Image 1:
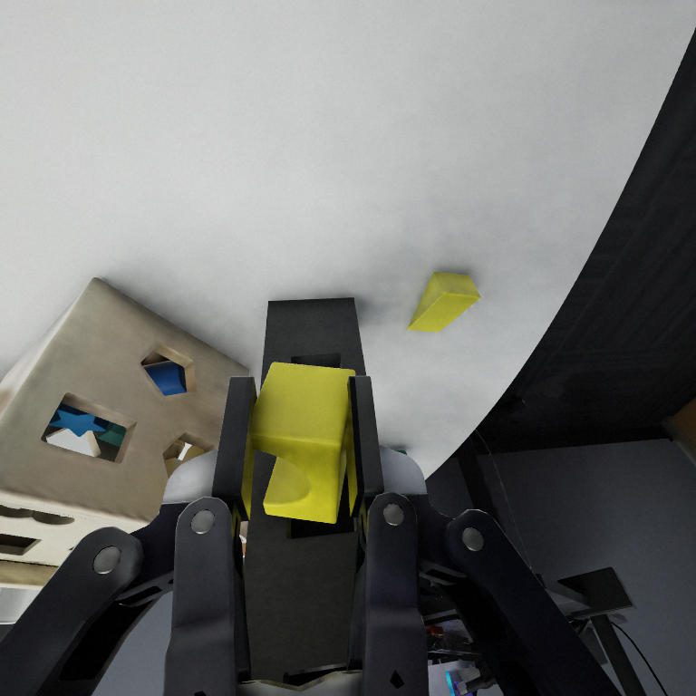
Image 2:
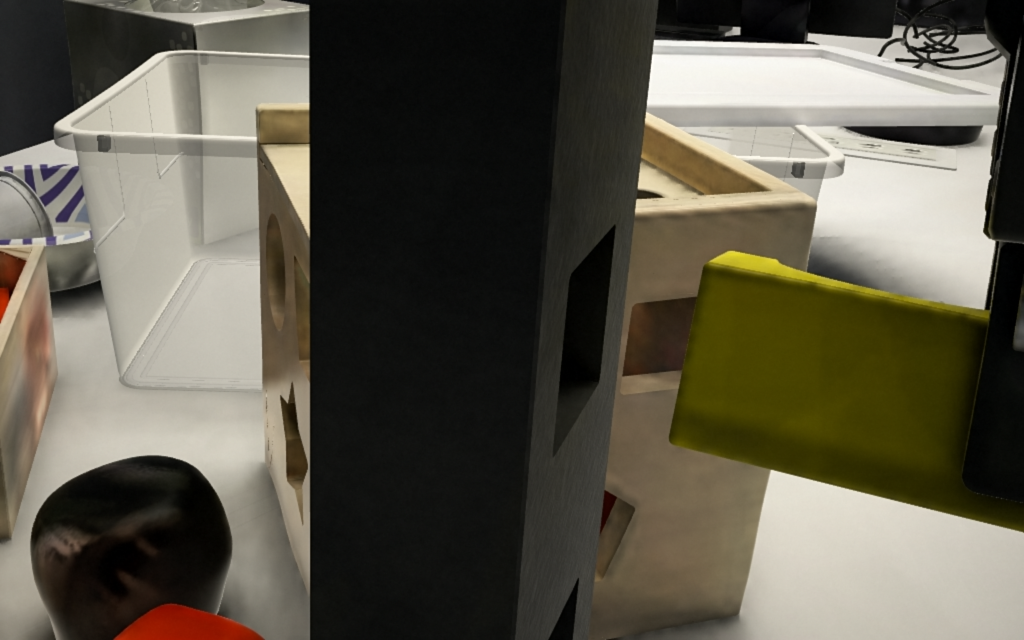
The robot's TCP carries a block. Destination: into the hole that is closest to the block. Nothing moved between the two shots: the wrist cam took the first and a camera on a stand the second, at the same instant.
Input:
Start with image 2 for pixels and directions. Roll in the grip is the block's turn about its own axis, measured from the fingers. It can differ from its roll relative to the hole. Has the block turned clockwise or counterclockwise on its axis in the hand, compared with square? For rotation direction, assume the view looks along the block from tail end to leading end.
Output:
clockwise

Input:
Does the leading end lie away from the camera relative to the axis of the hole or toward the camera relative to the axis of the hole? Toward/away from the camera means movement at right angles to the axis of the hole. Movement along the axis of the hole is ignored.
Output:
away

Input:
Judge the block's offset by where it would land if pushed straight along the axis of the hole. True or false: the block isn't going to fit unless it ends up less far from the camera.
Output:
True

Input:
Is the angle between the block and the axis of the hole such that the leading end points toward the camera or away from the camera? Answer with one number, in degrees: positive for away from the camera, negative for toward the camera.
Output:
0

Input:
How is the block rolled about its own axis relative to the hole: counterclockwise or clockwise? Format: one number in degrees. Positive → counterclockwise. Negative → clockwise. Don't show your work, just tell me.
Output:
-13

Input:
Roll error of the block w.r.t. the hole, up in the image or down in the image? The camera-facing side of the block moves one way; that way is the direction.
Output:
up

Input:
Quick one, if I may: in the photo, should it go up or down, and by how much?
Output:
Down, 3 mm

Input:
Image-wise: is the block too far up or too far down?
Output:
Too far up

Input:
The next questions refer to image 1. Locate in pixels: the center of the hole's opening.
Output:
[321, 498]

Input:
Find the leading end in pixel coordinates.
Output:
[309, 483]

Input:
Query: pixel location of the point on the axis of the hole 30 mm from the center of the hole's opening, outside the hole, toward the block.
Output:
[318, 469]

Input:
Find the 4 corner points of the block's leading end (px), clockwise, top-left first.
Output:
[285, 447], [347, 456], [336, 526], [265, 515]

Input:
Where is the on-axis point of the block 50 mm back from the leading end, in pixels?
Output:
[303, 416]

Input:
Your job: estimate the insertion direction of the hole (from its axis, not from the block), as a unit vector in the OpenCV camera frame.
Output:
[-0.02, 0.69, 0.72]

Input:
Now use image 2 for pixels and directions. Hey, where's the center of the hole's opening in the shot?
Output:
[585, 336]

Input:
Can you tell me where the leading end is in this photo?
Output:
[697, 341]

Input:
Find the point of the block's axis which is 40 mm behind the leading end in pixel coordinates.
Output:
[936, 392]

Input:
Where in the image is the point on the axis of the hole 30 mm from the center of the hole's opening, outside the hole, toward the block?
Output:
[756, 368]

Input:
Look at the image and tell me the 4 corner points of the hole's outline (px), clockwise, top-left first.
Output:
[616, 223], [599, 387], [552, 459], [568, 273]

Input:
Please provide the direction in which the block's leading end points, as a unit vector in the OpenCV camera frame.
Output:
[-0.94, -0.21, 0.28]

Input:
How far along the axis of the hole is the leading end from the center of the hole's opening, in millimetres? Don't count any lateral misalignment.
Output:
19 mm

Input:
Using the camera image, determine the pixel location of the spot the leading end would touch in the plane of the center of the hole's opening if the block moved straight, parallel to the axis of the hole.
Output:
[592, 322]

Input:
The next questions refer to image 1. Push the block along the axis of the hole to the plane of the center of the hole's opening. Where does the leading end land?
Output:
[311, 501]

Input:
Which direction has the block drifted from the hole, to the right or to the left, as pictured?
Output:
It has drifted to the left.

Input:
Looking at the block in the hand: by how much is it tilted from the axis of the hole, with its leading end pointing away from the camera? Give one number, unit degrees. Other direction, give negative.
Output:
-2

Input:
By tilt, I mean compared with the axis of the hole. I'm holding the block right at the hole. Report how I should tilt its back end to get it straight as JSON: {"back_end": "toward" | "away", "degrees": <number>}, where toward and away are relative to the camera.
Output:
{"back_end": "toward", "degrees": 2}
